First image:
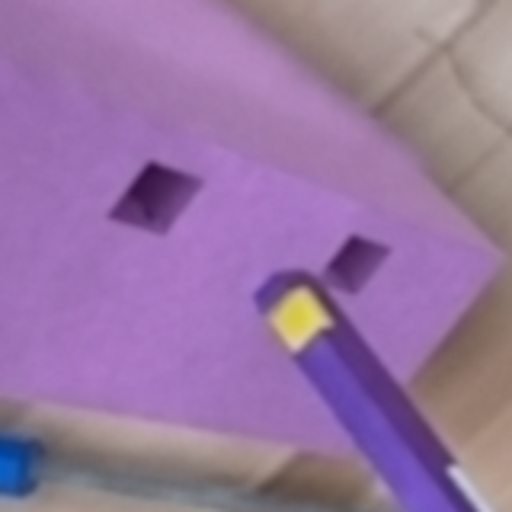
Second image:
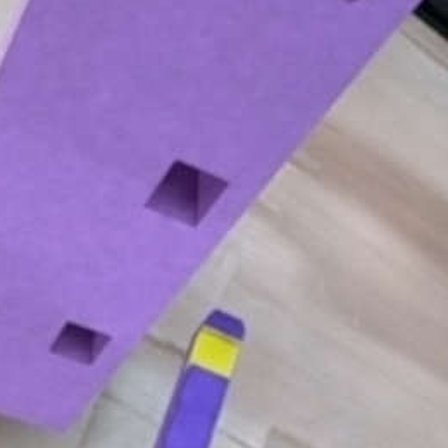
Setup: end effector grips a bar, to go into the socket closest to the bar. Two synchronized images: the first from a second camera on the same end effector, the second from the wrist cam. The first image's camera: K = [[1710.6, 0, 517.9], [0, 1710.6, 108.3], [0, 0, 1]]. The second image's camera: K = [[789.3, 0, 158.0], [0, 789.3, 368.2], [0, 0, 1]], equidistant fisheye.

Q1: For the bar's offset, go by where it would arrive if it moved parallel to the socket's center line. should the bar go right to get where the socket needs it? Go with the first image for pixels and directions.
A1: no
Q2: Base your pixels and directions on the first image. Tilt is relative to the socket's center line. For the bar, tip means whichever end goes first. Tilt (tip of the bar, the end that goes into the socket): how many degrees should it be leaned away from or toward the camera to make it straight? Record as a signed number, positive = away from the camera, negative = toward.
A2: 17°
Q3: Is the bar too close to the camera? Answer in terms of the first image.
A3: Yes.
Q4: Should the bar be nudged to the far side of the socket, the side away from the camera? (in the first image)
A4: Yes
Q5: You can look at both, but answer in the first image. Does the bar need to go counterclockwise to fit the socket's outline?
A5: No
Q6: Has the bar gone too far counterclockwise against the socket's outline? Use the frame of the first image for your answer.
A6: Yes
